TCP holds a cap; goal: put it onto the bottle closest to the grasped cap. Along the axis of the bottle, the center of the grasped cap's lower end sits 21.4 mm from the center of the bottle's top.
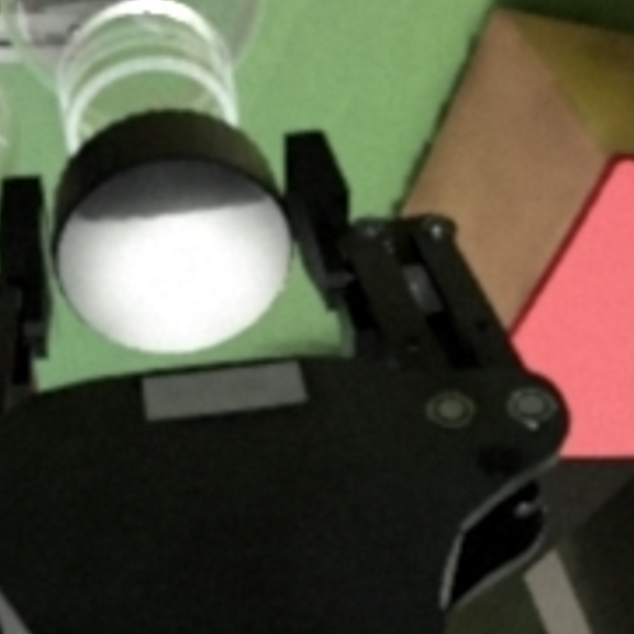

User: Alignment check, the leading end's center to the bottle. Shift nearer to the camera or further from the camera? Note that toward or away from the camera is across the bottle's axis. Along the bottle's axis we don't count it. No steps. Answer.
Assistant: Nearer
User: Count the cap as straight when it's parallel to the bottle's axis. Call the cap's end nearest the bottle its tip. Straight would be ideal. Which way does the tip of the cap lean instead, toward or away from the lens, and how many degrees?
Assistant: Away from the lens, 8°
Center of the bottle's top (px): (153, 134)
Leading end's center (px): (166, 208)
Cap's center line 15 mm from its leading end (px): (173, 251)
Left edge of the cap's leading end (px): (53, 224)
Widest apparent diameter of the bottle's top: 173 px
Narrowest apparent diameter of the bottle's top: 140 px
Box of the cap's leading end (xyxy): [51, 107, 278, 300]
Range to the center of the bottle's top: 22.9 cm
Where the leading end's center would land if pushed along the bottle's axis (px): (155, 140)
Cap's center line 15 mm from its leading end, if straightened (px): (174, 262)
